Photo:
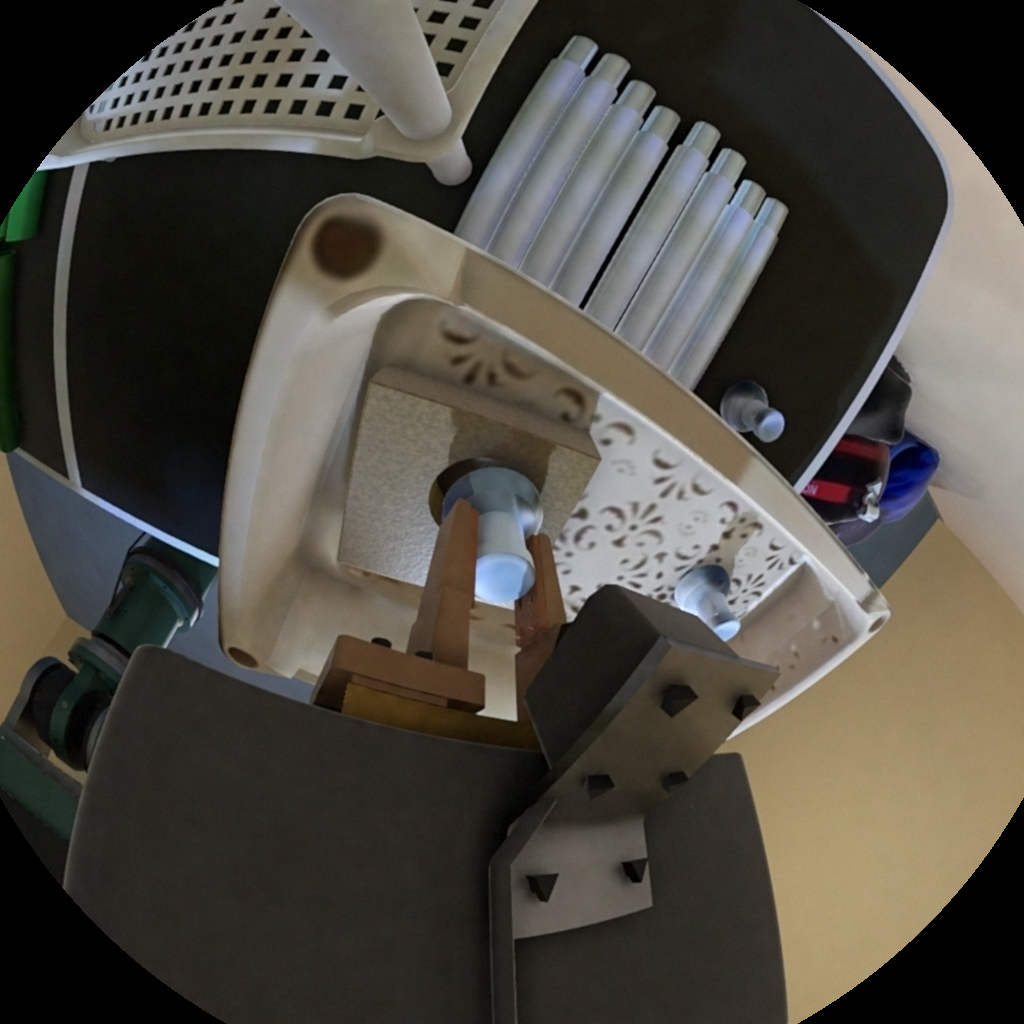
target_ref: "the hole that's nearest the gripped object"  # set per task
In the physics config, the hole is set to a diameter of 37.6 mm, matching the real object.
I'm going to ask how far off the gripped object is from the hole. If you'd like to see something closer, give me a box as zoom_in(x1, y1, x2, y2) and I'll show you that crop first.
zoom_in(380, 390, 620, 630)
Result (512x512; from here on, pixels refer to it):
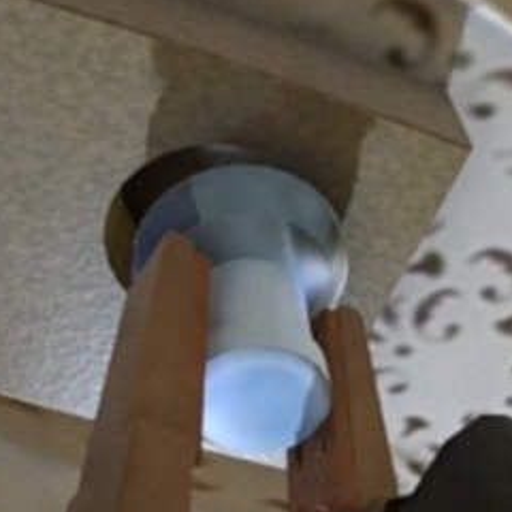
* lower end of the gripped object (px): x=239, y=258
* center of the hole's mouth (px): x=214, y=244
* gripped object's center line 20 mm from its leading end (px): x=249, y=338
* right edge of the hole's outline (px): x=327, y=250
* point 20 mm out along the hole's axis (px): x=209, y=319
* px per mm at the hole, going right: 6.0
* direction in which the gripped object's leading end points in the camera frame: [-0.11, -0.57, 0.82]
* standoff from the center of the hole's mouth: 7.2 mm
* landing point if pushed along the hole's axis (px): x=240, y=233
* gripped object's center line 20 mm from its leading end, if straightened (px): x=237, y=339
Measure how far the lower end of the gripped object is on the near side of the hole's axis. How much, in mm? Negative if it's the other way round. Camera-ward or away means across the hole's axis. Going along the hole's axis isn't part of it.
2.5
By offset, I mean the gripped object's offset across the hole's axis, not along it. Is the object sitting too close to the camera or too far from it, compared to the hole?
Too close
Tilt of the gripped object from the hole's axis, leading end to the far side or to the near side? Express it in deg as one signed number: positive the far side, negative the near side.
1
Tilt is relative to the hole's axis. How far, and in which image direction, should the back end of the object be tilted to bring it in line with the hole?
5° to the left
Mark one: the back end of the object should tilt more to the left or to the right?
left
